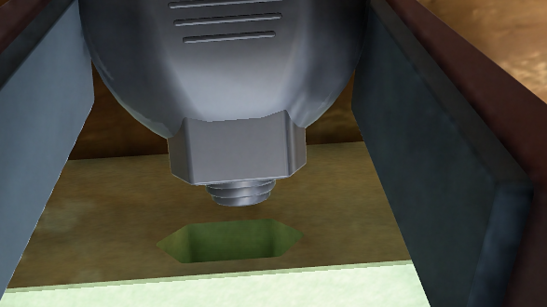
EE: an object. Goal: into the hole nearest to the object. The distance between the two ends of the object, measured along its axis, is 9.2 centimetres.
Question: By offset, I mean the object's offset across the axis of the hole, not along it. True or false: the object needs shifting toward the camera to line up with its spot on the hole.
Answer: False
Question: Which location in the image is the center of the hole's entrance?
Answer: x=230, y=239
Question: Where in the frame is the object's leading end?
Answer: x=241, y=197
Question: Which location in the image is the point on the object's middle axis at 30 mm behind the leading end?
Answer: x=226, y=14
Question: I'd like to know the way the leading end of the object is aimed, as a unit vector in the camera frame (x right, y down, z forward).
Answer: [0.07, 0.96, 0.26]
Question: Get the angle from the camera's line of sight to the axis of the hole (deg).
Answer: 70°
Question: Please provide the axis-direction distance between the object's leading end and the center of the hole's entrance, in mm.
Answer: 9.2 mm
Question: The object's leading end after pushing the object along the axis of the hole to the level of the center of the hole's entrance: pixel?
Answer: x=244, y=249
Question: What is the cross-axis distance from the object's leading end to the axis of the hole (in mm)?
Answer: 6.1 mm
